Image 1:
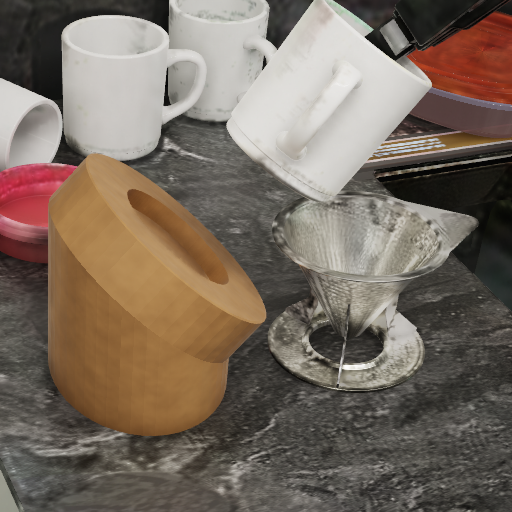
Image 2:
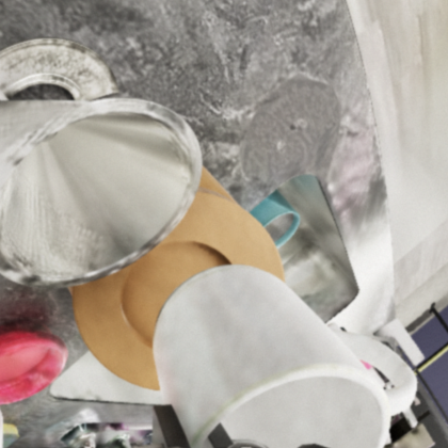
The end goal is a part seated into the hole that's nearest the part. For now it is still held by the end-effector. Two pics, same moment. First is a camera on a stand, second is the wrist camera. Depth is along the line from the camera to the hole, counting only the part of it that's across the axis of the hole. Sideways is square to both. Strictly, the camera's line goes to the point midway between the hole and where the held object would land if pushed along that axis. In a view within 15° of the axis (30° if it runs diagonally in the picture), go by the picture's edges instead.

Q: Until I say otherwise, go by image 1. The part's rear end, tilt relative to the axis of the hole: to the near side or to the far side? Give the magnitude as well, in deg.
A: Near side, 2°
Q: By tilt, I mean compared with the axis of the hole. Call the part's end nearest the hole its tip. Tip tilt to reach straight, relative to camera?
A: 2° toward the camera.
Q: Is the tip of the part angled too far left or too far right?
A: Too far right
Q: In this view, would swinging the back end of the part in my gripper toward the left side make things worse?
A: Yes
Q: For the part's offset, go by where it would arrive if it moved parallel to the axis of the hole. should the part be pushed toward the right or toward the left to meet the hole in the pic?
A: toward the left
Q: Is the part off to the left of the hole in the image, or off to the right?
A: It's off to the right.
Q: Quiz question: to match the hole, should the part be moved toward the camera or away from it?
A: Away from it
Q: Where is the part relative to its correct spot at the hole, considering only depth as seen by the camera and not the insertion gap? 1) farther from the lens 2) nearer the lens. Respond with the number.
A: 2
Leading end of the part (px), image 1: (276, 163)
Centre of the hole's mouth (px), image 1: (178, 236)
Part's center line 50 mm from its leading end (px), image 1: (330, 94)
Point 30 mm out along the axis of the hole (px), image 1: (212, 199)
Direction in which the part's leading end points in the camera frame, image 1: [-0.61, 0.76, 0.25]
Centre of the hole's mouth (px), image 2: (182, 300)
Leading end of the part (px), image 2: (225, 330)
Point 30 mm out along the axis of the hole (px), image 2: (189, 319)
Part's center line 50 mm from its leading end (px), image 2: (257, 393)
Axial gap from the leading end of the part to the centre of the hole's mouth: 73 mm
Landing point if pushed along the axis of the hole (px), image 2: (198, 280)
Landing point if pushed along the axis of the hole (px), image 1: (190, 254)
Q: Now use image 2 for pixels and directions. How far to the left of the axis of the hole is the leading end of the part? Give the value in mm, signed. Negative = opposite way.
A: -15
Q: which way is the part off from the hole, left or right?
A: right
